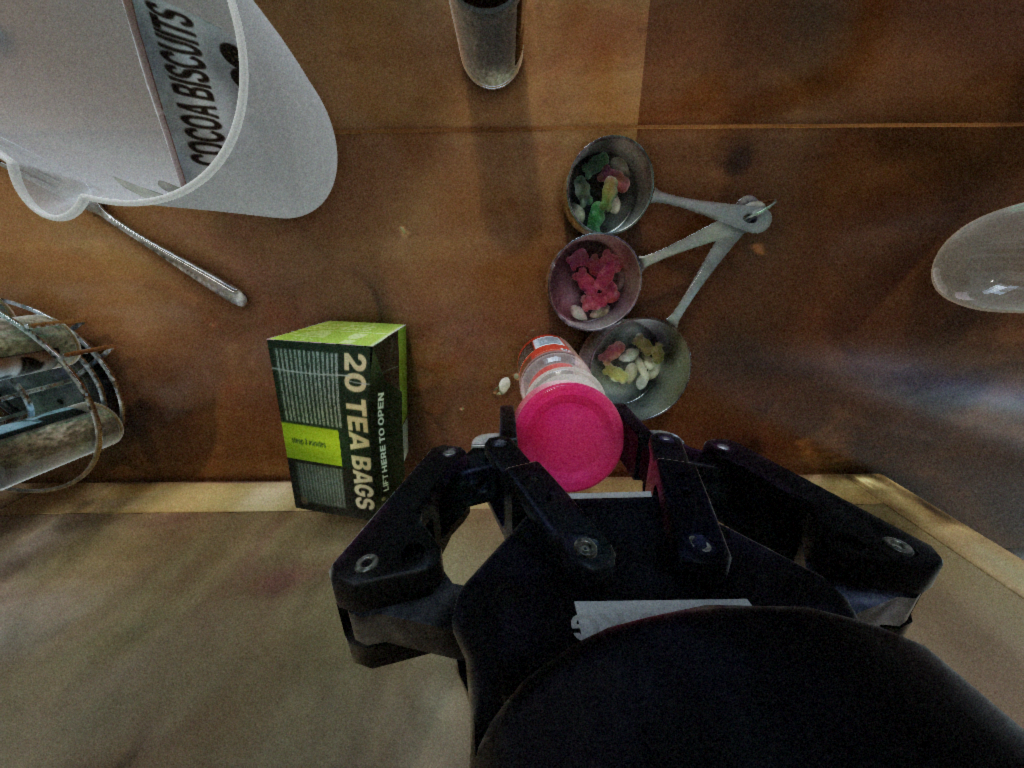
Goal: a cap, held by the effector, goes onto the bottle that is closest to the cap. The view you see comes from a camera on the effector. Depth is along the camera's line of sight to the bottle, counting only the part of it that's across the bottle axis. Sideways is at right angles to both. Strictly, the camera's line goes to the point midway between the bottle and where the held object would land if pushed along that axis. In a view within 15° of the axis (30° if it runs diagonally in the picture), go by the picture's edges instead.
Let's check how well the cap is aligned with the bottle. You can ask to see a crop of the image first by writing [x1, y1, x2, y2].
[430, 310, 620, 500]
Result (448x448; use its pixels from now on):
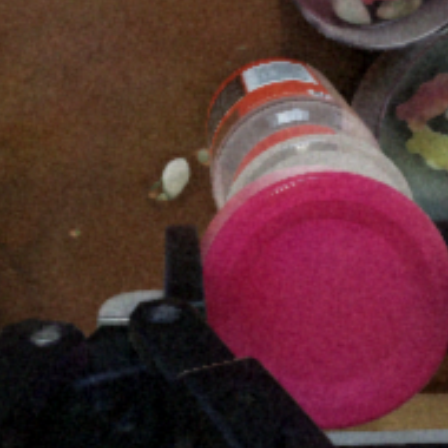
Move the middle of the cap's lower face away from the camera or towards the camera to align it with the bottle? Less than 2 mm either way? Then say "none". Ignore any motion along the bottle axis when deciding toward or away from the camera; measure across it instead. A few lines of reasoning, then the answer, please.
Leading end at (312, 283), bottle at (320, 233)
Gap along the axis ≈ 29.5 mm
Pushed straight on, it lands at (293, 230)
Its miss has a component of 12.3 px towards the camera
Scale that way ≈ 3.51 px/mm
Offset = 12.3 / 3.51 = 3.5 mm
Answer: away
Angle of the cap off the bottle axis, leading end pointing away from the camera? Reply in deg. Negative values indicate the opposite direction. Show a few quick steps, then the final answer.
Leading end at (312, 283)
20 mm back along its center line: (330, 303)
If it were straight, that would be at (328, 331)
The difference has a component of 23.1 px towards the camera
At about 4.46 px/mm, that's 23.1 / 4.46 = 5.2 mm
Its back end leans asin(5.2 / 20) = 15° that way, so its leading end points away from the camera
Answer: 15
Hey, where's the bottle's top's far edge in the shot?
(349, 311)
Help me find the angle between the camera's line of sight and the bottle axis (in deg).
26
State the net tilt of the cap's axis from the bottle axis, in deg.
16
